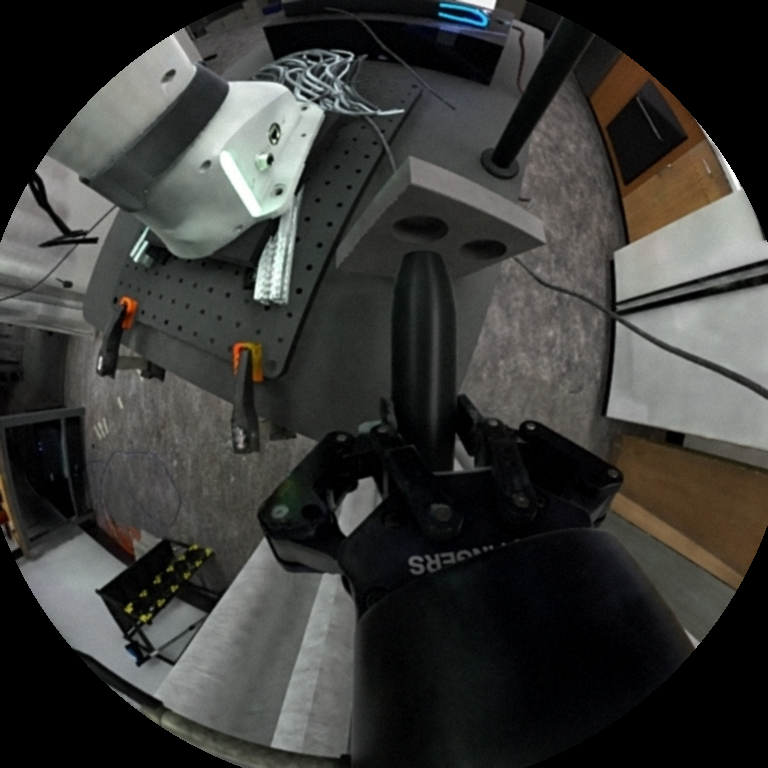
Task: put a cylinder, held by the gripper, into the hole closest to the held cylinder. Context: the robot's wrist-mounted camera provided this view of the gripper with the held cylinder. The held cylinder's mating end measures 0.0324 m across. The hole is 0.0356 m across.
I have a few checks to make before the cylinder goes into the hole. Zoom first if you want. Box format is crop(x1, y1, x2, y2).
crop(260, 140, 570, 450)
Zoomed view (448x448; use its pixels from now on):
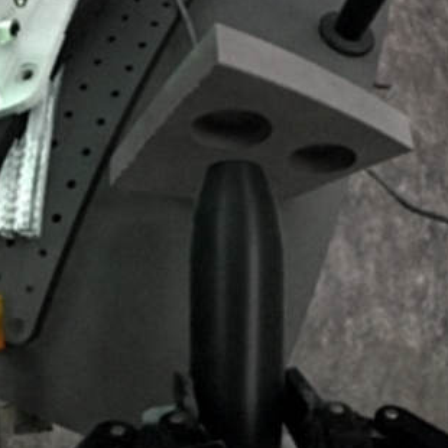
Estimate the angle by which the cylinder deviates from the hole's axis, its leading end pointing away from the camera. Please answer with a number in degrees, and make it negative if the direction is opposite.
-4
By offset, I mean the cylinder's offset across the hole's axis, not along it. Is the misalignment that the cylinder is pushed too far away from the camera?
Yes
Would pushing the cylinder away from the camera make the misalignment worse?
Yes
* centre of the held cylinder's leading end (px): (234, 167)
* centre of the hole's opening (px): (230, 130)
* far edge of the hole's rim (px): (232, 149)
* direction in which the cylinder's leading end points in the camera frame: [-0.01, -1.00, -0.09]
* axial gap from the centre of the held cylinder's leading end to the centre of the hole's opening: 17.1 mm
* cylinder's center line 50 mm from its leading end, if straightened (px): (238, 284)
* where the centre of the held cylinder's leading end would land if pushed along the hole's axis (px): (232, 133)
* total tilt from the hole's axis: 4°
